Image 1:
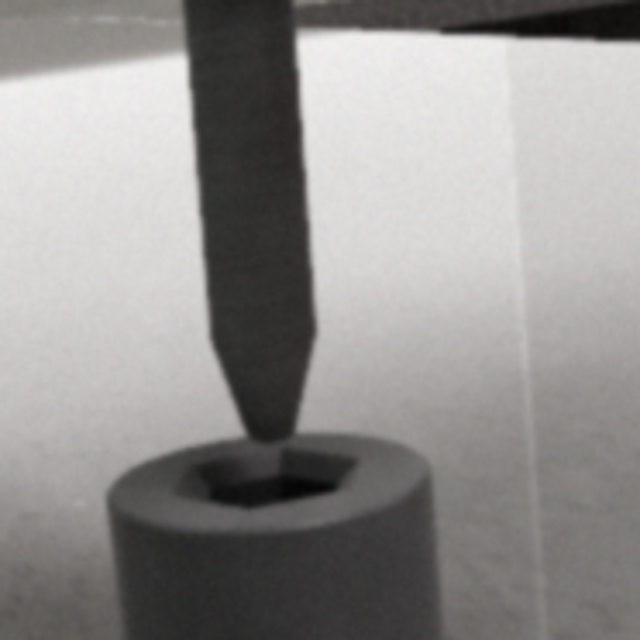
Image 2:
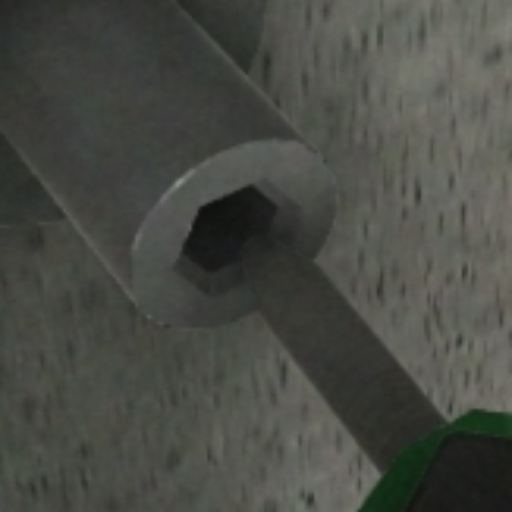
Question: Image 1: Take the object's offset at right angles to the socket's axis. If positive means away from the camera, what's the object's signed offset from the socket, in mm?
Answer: -1.7 mm
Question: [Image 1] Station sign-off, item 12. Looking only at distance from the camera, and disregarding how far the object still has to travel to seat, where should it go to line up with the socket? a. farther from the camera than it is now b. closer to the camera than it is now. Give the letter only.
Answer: a
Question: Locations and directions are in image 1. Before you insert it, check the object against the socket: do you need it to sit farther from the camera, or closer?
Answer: Farther
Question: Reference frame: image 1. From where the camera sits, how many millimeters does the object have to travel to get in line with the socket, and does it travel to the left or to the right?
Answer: 0.6 mm, to the left
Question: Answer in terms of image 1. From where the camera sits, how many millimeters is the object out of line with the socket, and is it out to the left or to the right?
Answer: 0.6 mm, to the right
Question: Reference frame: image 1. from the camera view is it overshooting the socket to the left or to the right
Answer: to the right
